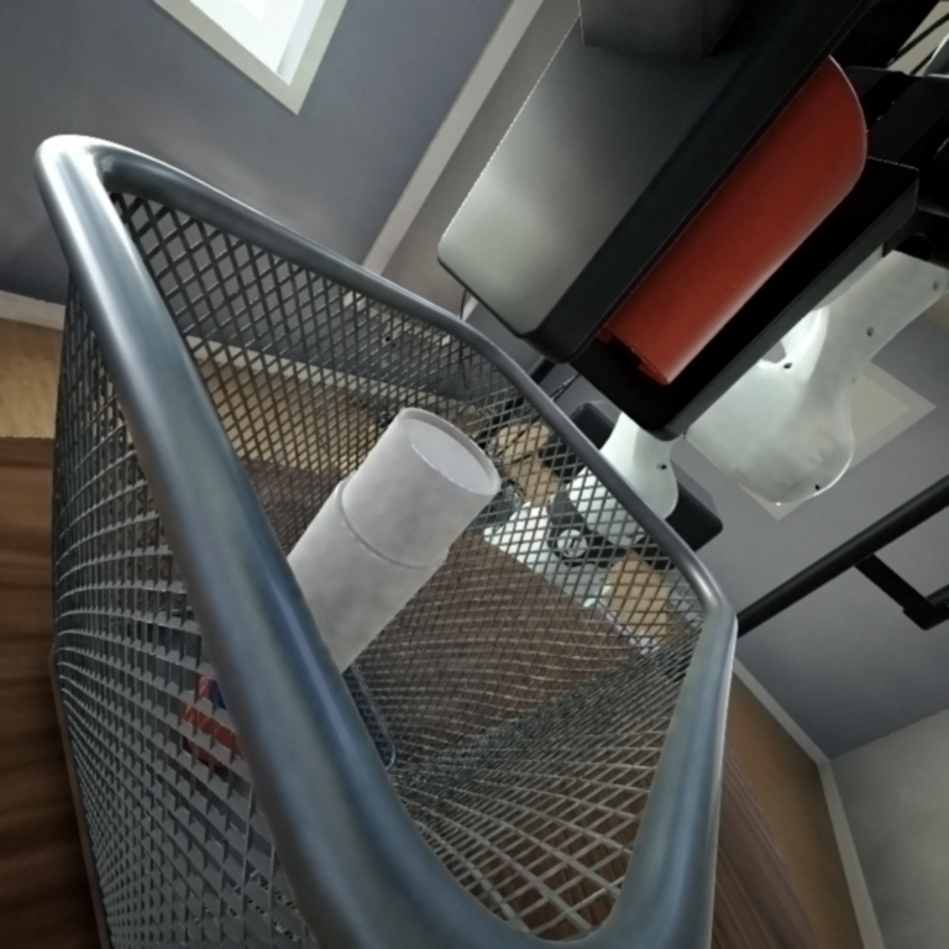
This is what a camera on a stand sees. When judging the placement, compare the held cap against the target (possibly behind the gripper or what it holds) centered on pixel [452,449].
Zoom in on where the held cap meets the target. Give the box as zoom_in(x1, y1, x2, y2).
zoom_in(230, 160, 750, 680)
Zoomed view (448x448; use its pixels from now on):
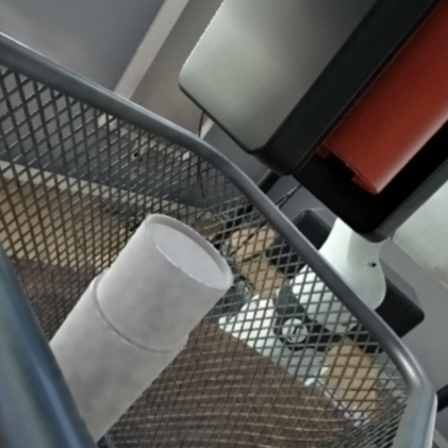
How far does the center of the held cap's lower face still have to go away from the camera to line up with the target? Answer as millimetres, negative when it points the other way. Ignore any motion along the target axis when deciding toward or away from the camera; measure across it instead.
12
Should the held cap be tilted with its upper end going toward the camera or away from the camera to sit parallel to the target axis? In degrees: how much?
1° toward
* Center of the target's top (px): (191, 249)
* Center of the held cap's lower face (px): (306, 138)
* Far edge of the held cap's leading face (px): (301, 141)
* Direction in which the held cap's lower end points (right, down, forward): [-0.60, 0.72, 0.35]
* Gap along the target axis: 30 mm
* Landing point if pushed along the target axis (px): (189, 278)
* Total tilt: 2°
